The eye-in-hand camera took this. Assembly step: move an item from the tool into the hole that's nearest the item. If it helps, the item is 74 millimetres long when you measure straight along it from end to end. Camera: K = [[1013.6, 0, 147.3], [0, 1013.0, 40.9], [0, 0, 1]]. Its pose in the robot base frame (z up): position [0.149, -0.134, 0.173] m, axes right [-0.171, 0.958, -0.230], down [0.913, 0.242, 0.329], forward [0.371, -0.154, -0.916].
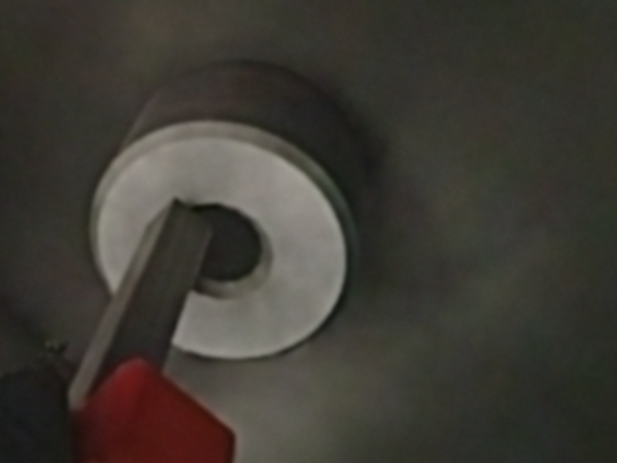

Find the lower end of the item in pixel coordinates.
[180, 225]
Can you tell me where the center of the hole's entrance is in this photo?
[218, 252]
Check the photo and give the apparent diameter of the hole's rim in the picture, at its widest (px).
104
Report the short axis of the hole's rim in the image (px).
87
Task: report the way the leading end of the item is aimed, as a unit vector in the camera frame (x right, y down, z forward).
[0.24, -0.35, 0.91]
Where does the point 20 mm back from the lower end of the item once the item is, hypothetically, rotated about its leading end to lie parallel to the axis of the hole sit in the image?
[151, 295]
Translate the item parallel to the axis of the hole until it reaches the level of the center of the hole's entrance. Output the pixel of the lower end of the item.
[182, 219]
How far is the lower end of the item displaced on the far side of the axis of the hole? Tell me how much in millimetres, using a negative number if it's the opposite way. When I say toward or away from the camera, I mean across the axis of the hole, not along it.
-3.3
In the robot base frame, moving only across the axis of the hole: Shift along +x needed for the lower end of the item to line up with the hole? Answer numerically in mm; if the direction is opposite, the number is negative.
+4.0
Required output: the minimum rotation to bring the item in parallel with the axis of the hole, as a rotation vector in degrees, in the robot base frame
[0, -1, 0]
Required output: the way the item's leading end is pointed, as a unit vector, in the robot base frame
[-0.02, 0.01, -1.00]
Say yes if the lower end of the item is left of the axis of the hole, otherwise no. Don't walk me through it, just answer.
Yes
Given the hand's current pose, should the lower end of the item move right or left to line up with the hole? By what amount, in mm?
7.1 mm right
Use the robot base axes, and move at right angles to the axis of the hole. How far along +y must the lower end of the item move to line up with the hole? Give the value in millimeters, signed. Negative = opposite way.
+6.8
